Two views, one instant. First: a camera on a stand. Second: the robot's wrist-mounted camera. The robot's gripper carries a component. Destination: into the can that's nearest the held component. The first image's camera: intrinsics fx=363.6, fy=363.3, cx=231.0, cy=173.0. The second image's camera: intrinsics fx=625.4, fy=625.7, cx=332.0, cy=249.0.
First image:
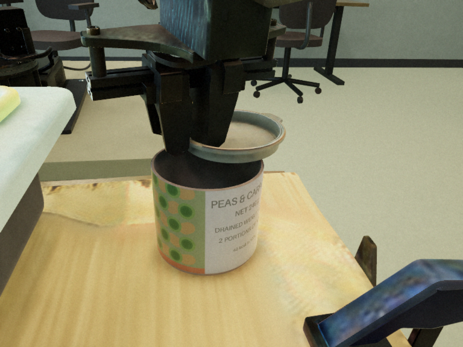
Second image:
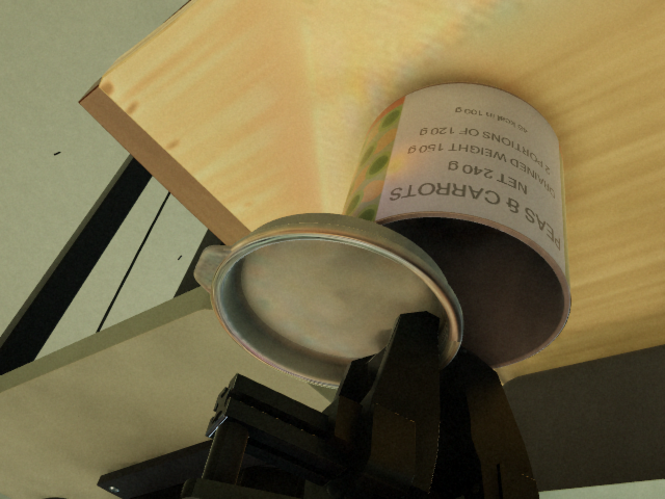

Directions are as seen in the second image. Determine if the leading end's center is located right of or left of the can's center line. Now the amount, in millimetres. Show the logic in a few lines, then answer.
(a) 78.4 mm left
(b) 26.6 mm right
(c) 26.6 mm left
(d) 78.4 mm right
Leading end at (339, 294), can at (441, 302)
Gap along the axis ≈ 2.6 mm
Pushed straight in, it lands at (341, 286)
Its miss has a component of 101.7 px left
Scale that way ≈ 3.83 px/mm
Offset = 101.7 / 3.83 = 26.6 mm
=> c

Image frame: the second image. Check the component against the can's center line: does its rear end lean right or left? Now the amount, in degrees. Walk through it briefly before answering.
Leading end at (339, 294)
10 mm back along its center line: (332, 324)
If it were straight, that would be at (331, 324)
The difference has a component of 0.8 px right
At about 3.95 px/mm, that's 0.8 / 3.95 = 0.2 mm
Its rear end leans asin(0.2 / 10) = 1° that way, so its leading end points left
=> 1 deg right

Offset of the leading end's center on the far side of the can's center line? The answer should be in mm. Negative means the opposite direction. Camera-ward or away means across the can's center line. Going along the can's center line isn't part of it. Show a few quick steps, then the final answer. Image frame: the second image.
The second image: leading end at (339, 294), can at (441, 302)
The first image: leading end at (231, 141), can at (207, 161)
Let g be the gap along the axis, d the offset away from the second image's camera, and s the offset to the right in the second image
s ≈ -26.5 mm
In the second image it looks 1.4 mm out along the axis: 0.77 g + 0.63 d + 0.07 s = 1.4
In the first image it looks 14.2 mm across the axis (right is positive): -0.81 d - 0.59 s = 14.2
Solving: g = 2.8 mm, d = 1.8 mm
=> 1.8
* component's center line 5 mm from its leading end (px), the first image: (231, 133)
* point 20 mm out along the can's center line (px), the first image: (208, 127)
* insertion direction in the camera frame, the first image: [-0.04, 0.88, 0.48]
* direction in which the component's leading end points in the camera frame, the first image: [-0.03, 0.87, 0.50]
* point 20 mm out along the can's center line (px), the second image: (433, 367)
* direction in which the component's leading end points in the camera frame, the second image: [0.19, -0.71, 0.67]
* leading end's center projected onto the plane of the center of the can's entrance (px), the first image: (231, 145)
